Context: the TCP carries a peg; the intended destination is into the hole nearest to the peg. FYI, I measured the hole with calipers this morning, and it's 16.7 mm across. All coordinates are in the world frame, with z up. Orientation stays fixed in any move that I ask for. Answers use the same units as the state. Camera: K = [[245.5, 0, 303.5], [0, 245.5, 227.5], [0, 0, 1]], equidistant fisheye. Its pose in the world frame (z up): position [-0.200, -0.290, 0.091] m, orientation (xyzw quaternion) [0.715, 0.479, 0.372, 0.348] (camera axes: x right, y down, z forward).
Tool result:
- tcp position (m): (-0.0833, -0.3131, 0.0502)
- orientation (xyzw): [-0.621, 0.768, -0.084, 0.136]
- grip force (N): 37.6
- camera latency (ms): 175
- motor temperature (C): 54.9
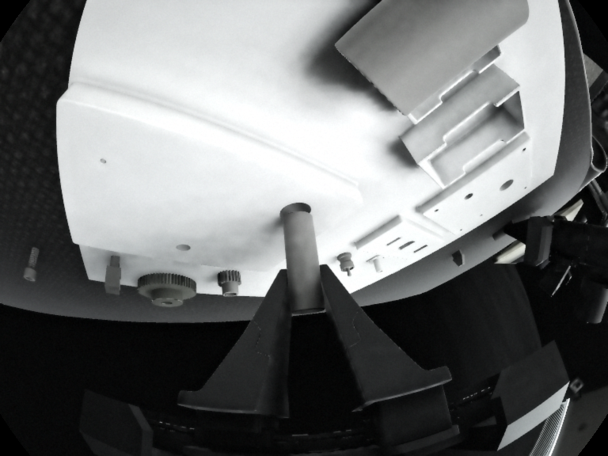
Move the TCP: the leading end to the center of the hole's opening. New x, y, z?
(-0.0851, -0.3132, 0.0473)
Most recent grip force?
37.6 N
